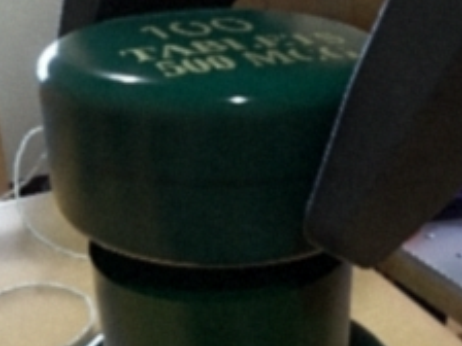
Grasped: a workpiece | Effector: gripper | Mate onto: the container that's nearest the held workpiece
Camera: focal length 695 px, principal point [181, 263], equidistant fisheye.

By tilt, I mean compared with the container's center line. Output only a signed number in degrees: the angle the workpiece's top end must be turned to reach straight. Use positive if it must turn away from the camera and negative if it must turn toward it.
2.7
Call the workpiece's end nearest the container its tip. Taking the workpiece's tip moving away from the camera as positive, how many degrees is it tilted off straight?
2.7°
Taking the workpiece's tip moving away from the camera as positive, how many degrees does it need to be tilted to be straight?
-2.7°
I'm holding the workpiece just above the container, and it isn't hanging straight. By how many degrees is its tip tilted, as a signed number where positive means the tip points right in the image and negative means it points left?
-2.9°
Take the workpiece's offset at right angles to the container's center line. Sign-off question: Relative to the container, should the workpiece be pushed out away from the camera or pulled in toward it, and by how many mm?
In toward the camera, 4.8 mm
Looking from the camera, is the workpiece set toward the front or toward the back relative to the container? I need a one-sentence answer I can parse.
It is set toward the back.
